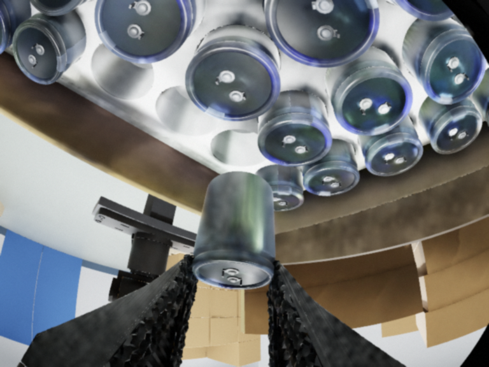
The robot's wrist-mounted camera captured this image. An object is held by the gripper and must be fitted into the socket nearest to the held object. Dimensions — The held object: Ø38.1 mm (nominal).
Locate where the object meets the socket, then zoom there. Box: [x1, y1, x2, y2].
[120, 80, 350, 310]
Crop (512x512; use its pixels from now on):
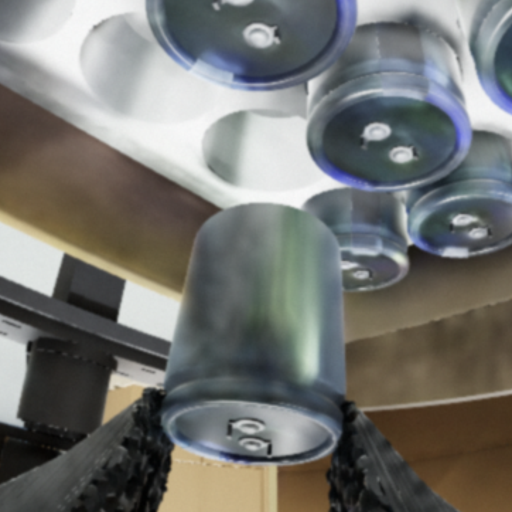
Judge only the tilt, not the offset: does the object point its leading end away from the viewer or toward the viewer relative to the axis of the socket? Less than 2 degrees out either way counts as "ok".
away
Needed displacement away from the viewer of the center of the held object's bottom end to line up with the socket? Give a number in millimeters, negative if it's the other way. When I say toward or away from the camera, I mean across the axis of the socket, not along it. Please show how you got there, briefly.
Leading end at (266, 254), socket at (266, 155)
Gap along the axis ≈ 33.9 mm
Pushed straight in, it lands at (277, 152)
Its miss has a component of 4.1 px toward the viewer
Scale that way ≈ 2.09 px/mm
Offset = 4.1 / 2.09 = 2.0 mm
=> 2.0
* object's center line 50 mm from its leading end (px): (250, 439)
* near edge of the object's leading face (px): (273, 199)
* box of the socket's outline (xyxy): [201, 109, 331, 192]
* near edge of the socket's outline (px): (270, 109)
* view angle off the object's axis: 48 degrees
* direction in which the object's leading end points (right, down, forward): [0.05, -0.71, 0.71]
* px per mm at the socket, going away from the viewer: 2.1
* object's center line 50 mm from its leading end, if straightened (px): (247, 451)
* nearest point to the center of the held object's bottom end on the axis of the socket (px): (254, 256)
